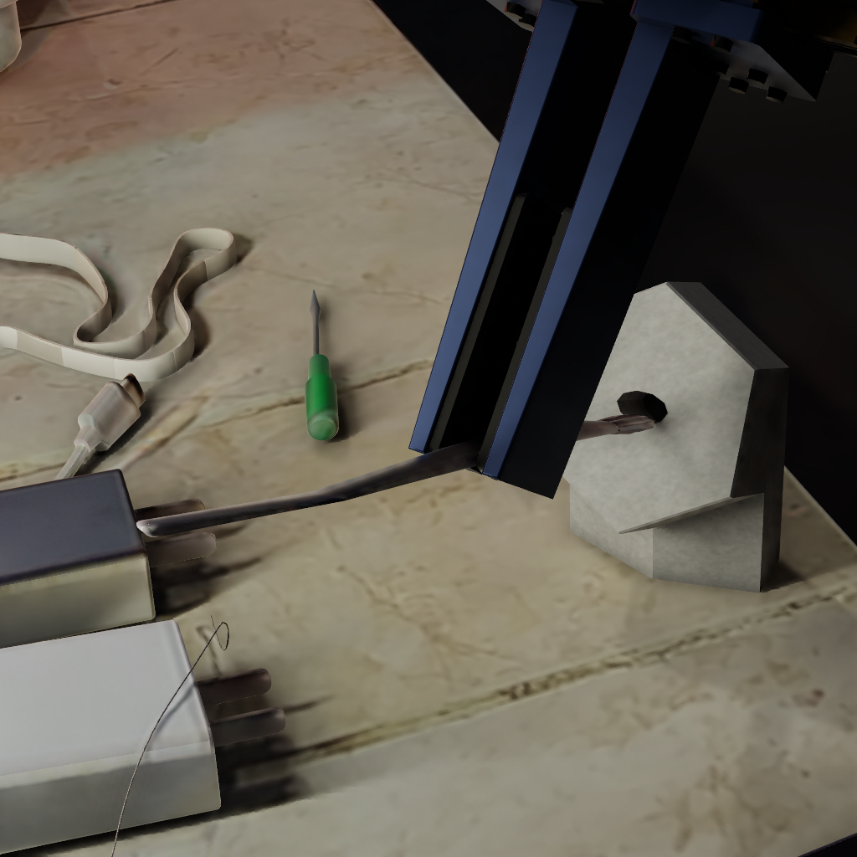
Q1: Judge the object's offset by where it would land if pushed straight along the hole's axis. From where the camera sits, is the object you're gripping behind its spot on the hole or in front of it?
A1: In front
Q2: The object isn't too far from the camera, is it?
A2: No, it isn't.
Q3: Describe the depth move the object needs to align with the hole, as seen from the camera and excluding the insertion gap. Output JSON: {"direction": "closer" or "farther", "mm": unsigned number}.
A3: {"direction": "farther", "mm": 1}
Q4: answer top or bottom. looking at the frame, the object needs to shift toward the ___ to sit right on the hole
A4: top
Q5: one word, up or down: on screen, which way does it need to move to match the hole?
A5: up
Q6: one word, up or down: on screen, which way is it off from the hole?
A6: down
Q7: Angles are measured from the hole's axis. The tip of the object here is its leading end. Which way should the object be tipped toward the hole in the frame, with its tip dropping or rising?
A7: dropping
